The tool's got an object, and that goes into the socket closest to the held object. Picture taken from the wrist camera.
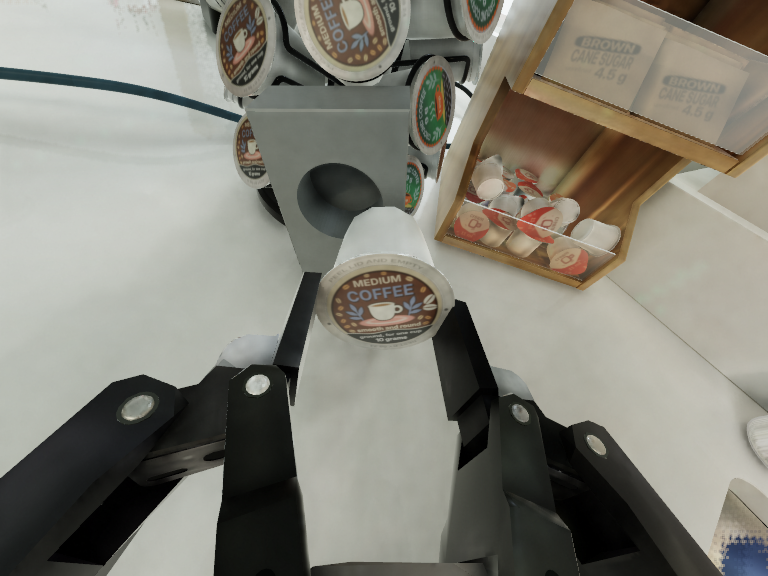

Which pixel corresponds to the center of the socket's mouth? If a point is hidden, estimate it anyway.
[340, 205]
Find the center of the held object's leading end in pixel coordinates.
[384, 240]
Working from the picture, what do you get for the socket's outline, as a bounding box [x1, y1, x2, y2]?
[296, 162, 383, 238]
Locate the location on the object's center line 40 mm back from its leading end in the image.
[384, 299]
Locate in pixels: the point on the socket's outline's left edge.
[296, 196]
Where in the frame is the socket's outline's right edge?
[382, 214]
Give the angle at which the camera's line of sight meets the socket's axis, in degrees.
35°
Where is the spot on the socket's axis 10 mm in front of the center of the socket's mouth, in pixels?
[337, 217]
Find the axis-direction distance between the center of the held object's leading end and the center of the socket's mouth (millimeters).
19.1 mm
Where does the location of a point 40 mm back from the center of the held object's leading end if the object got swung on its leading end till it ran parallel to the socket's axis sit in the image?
[378, 307]
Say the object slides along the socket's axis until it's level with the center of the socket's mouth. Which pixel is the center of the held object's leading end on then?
[385, 217]
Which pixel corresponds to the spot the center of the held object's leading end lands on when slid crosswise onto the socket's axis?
[334, 228]
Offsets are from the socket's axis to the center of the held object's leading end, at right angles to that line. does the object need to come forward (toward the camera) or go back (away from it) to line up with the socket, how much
forward, 1.4 mm
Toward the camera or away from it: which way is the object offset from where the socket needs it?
Away
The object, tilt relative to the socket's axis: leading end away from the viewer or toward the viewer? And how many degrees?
Away, 8°
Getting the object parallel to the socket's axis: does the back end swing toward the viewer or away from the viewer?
Away
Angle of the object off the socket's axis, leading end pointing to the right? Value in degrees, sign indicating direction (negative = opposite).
-2
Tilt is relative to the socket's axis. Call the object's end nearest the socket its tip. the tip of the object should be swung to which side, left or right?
right
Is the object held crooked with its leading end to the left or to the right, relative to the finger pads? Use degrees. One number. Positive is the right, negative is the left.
1
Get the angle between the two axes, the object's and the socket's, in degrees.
8°
